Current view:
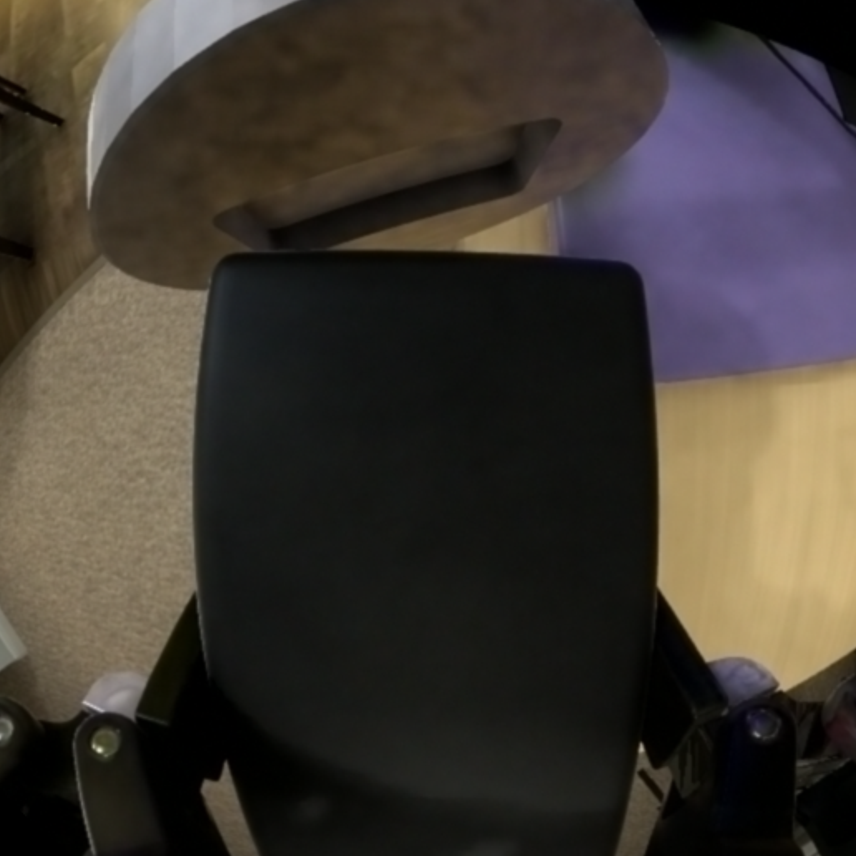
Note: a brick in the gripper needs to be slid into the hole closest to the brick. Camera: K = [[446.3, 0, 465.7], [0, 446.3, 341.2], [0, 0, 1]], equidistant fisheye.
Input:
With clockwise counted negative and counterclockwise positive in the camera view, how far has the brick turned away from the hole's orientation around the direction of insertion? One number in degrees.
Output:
-2°

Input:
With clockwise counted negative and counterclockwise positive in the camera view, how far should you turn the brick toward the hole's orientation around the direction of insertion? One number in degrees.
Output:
+2°

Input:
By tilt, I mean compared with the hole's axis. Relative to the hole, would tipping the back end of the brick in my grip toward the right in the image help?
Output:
Yes

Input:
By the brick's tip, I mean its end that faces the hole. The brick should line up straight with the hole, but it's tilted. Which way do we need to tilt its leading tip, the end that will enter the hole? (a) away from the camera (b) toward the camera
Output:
b

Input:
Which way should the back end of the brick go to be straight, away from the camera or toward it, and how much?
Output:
Away from the camera, 13 degrees.

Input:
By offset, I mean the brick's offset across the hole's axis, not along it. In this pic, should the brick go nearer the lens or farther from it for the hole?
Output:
Farther

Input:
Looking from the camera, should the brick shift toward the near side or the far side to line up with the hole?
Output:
Far side
